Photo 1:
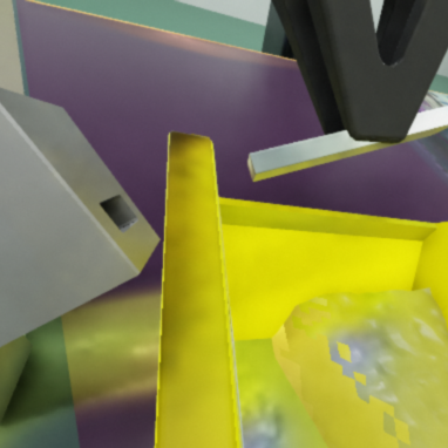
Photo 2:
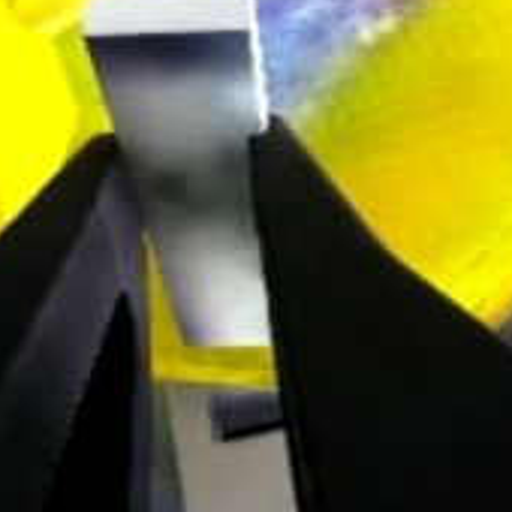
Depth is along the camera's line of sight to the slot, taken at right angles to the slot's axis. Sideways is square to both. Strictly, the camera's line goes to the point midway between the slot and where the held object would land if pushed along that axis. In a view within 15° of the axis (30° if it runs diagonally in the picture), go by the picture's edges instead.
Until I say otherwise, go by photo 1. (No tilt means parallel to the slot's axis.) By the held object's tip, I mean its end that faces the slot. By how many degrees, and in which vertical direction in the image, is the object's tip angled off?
11.6° up
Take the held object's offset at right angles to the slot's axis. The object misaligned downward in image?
Yes
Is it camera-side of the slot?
No.
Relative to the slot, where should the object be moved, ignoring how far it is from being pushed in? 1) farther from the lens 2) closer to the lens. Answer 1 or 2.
2
